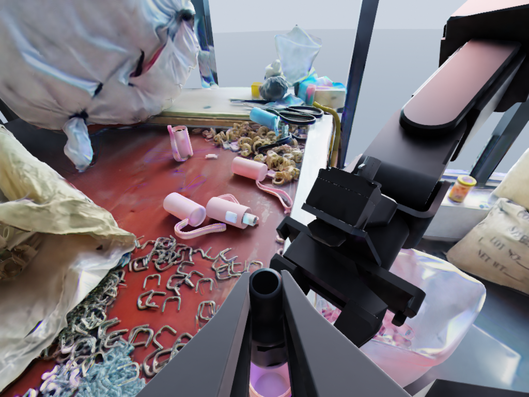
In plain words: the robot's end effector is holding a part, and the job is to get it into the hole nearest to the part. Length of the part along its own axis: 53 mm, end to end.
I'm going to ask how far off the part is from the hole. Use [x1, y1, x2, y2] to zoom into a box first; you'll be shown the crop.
[200, 227, 370, 397]
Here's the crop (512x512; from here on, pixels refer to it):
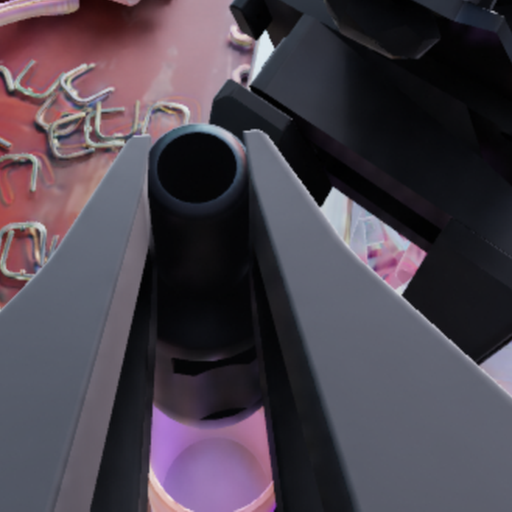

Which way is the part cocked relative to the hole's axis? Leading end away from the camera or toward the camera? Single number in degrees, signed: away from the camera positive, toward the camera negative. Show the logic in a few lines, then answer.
Leading end at (208, 339)
50 mm back along its center line: (197, 178)
If it were straight, that would be at (203, 183)
The difference has a component of 5.8 px away from the camera
At about 6.89 px/mm, that's 5.8 / 6.89 = 0.8 mm
Its tail end leans asin(0.8 / 50) = 1° that way, so its leading end points toward the camera
=> -1

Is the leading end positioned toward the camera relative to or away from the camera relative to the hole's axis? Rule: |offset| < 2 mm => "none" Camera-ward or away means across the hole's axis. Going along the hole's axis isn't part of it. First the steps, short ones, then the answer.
Leading end at (208, 339), hole at (213, 425)
Gap along the axis ≈ 31.3 mm
Pushed straight in, it lands at (210, 403)
Its miss has a component of 22.3 px away from the camera
Scale that way ≈ 5.81 px/mm
Offset = 22.3 / 5.81 = 3.8 mm
=> away

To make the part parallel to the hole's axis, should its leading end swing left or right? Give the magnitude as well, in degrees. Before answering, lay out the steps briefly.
Leading end at (208, 339)
50 mm back along its center line: (197, 178)
If it were straight, that would be at (203, 183)
The difference has a component of 5.3 px left
At about 7.55 px/mm, that's 5.3 / 7.55 = 0.7 mm
Its tail end leans asin(0.7 / 50) = 1° that way, so its leading end points right
=> 1° left
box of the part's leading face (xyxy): [130, 262, 286, 431]
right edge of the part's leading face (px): (286, 336)
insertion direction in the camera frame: [0.03, 0.78, 0.63]
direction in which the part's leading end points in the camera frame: [0.04, 0.79, 0.62]
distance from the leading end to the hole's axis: 3.9 mm
